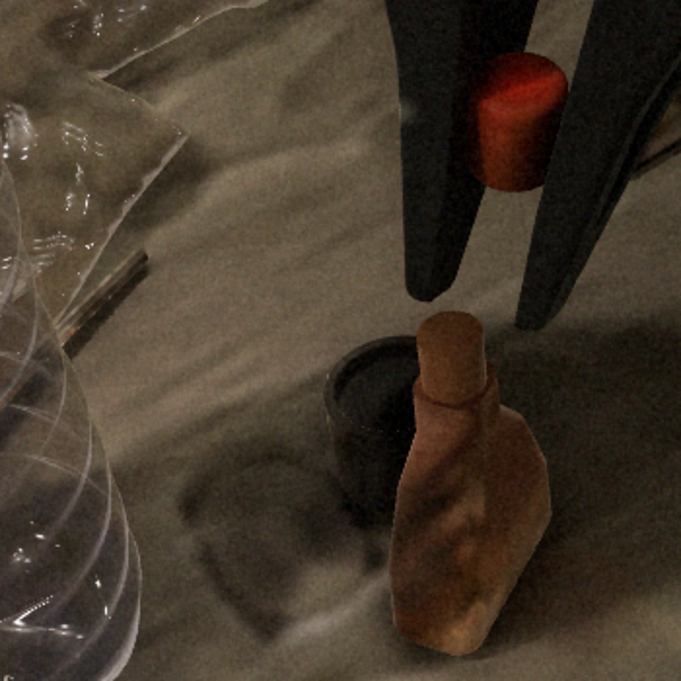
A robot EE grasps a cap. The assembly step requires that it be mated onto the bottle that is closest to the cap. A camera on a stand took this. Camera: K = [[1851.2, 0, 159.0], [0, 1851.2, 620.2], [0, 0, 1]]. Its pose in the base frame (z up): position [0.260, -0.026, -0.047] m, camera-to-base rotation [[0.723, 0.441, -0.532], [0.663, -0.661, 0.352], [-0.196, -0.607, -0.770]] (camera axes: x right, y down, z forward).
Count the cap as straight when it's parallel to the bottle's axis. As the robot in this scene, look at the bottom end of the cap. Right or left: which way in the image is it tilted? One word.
left

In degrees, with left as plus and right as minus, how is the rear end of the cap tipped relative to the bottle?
-5°
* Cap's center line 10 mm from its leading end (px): (518, 102)
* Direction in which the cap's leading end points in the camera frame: [0.11, 0.50, 0.86]
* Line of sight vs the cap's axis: 44°
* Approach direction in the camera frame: [0.20, 0.61, 0.77]
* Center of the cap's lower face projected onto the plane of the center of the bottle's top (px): (523, 321)

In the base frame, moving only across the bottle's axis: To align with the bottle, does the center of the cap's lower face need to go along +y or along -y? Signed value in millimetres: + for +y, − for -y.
-7.2
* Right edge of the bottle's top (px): (483, 329)
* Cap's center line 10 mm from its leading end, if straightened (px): (510, 96)
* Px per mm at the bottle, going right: 7.2
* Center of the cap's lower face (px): (514, 160)

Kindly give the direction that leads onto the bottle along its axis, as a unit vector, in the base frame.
[0.00, 0.00, -1.00]

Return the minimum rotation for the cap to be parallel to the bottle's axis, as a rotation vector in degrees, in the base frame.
[-3, -9, 0]

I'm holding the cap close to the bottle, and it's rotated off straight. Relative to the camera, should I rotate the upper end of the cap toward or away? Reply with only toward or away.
away

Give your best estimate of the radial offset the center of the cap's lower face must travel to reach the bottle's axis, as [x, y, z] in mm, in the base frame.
[-7.5, -7.2, 0.0]

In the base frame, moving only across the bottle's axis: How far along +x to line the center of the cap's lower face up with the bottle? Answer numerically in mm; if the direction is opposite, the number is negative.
-7.5
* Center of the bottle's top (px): (449, 333)
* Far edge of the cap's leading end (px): (511, 124)

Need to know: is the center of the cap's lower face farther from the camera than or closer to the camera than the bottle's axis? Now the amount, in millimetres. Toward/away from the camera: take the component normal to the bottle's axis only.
Farther, 0.8 mm

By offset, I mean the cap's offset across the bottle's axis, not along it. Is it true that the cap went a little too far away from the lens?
Yes
